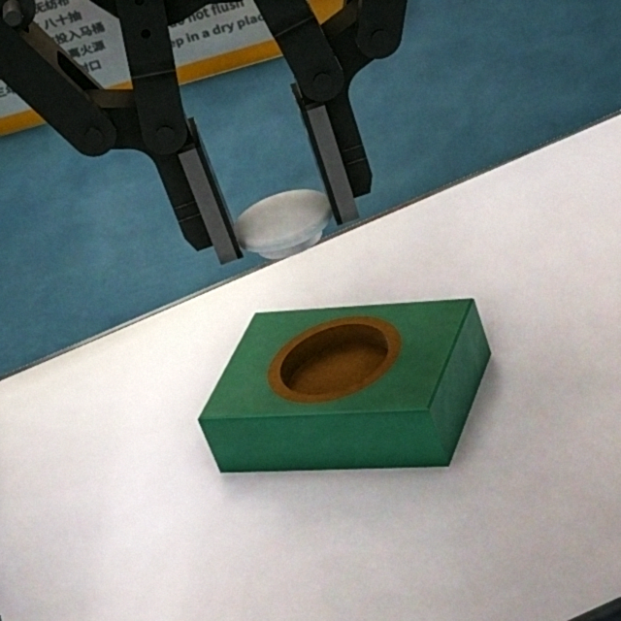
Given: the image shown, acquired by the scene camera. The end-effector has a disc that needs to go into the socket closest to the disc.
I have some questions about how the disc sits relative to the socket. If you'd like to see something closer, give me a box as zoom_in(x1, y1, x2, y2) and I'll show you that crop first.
zoom_in(150, 150, 490, 490)
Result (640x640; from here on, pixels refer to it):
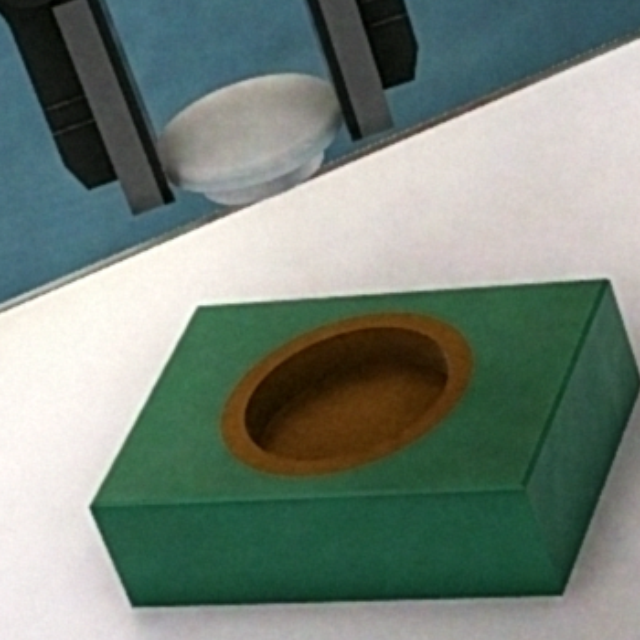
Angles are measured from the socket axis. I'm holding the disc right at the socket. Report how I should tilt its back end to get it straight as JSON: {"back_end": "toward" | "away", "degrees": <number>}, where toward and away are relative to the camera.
{"back_end": "toward", "degrees": 3}
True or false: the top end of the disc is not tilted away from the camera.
False
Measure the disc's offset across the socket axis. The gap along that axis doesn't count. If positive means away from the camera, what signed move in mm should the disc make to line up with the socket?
-14.2 mm
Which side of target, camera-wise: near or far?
Far.
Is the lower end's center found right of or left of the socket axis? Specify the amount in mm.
Left, 0.1 mm
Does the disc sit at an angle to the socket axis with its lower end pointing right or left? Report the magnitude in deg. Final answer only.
Left, 1°
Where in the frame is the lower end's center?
x=262, y=169
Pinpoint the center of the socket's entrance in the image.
x=346, y=392
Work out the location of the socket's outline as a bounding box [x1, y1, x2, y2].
[244, 327, 448, 460]
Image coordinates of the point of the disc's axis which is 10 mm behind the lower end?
x=243, y=113
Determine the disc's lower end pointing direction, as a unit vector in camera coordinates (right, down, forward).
[0.29, 0.83, 0.48]
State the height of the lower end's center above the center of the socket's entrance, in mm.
33.4 mm
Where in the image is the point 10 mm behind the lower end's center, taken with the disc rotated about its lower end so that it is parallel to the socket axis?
x=242, y=115
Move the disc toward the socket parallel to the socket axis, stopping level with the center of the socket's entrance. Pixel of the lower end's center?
x=327, y=345
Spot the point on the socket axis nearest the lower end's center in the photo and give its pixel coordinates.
x=279, y=214
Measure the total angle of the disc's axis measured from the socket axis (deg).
3°
